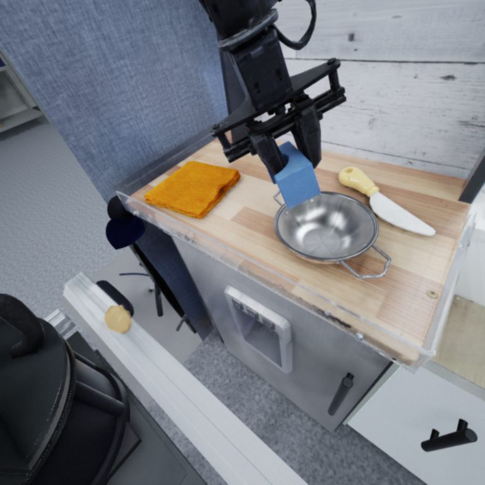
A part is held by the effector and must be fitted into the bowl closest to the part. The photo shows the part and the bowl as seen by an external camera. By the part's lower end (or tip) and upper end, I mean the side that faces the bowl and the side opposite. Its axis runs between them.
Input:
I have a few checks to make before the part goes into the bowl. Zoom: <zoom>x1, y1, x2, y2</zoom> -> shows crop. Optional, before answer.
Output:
<zoom>160, 140, 400, 380</zoom>
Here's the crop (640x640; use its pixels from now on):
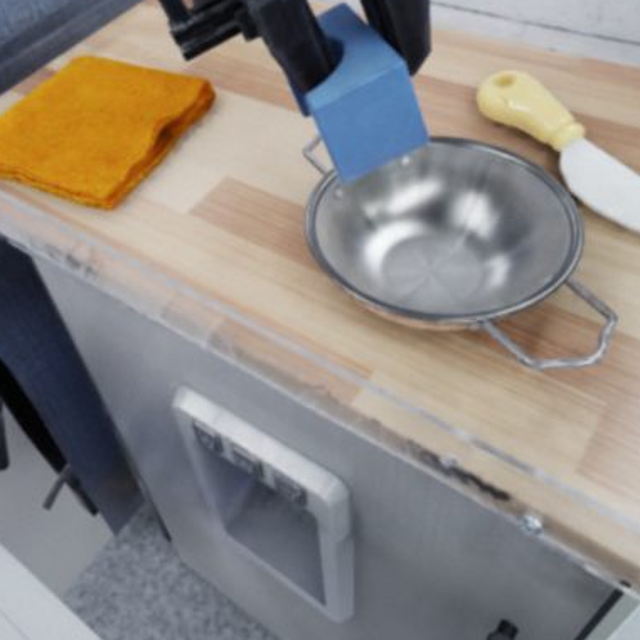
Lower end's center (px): (358, 124)
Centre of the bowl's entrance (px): (437, 217)
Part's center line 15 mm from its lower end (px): (344, 88)
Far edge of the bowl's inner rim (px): (437, 142)
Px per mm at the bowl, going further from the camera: 1.9
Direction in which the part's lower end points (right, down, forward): [0.44, 0.68, 0.59]
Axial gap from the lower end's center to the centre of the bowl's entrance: 0.0365 m
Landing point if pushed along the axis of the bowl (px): (358, 204)

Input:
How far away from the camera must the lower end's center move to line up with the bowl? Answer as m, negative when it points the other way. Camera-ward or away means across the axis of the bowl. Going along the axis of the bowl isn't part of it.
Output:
-0.0061

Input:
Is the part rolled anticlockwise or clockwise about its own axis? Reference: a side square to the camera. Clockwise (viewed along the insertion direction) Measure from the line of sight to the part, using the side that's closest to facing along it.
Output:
Anticlockwise

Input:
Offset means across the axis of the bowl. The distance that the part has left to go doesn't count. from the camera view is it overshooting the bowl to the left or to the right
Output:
to the left

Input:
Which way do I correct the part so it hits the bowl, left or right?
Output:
right

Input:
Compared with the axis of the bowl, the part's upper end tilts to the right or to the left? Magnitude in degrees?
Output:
Left, 18°

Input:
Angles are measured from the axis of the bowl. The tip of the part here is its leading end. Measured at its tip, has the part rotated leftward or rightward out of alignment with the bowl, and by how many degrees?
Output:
Rightward, 18°
